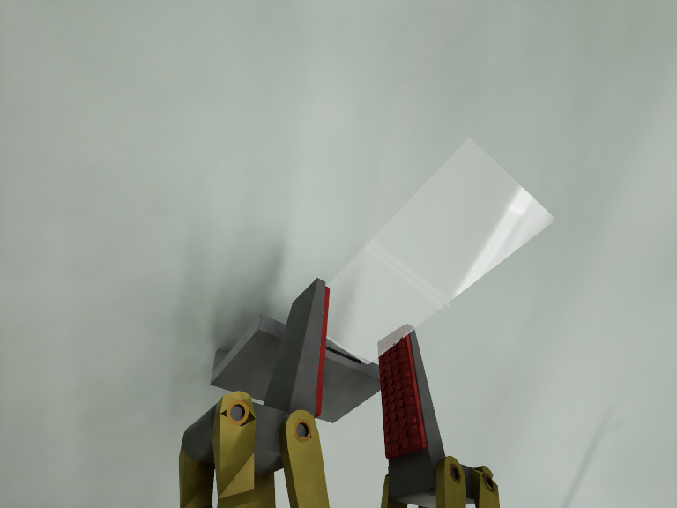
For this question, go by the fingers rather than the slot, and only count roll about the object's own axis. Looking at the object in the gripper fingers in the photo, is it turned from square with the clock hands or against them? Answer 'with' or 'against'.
with
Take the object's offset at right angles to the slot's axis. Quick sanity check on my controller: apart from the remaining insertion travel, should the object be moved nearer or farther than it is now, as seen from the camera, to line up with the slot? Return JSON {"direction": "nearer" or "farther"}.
{"direction": "farther"}
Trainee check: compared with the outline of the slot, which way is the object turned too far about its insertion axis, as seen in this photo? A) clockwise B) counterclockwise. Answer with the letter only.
A
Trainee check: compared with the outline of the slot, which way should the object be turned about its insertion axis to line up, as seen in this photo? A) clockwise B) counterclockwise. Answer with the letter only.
B
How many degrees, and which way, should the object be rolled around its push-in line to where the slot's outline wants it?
12° counterclockwise.
